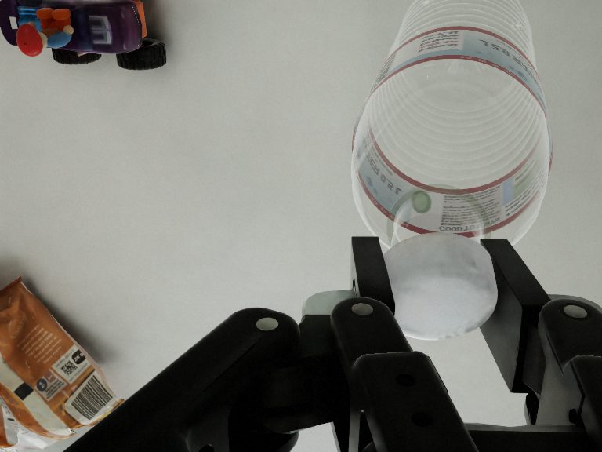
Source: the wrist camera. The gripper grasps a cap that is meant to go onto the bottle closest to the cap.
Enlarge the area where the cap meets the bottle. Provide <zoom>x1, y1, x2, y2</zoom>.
<zoom>330, 190, 540, 400</zoom>
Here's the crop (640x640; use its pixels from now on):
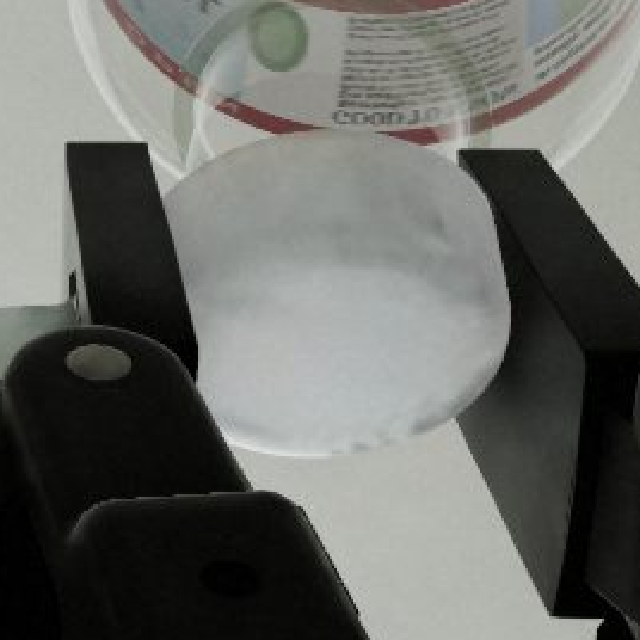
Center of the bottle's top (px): (316, 187)
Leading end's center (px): (312, 247)
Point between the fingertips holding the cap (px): (286, 243)
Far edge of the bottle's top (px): (297, 294)
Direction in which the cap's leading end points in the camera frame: [0.03, -0.71, 0.70]
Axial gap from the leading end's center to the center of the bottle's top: 8.2 mm
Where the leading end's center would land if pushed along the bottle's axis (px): (322, 192)
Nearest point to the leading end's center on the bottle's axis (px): (306, 242)
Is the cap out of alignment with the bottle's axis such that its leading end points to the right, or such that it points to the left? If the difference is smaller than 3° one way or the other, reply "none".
Left
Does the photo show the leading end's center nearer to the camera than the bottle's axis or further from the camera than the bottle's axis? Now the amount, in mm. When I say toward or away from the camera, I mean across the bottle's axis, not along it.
0.4 mm further
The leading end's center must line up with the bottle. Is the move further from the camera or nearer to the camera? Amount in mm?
0.4 mm nearer
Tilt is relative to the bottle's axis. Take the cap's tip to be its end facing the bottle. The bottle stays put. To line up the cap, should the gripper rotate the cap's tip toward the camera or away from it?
Rotate the tip 13° away from the camera.
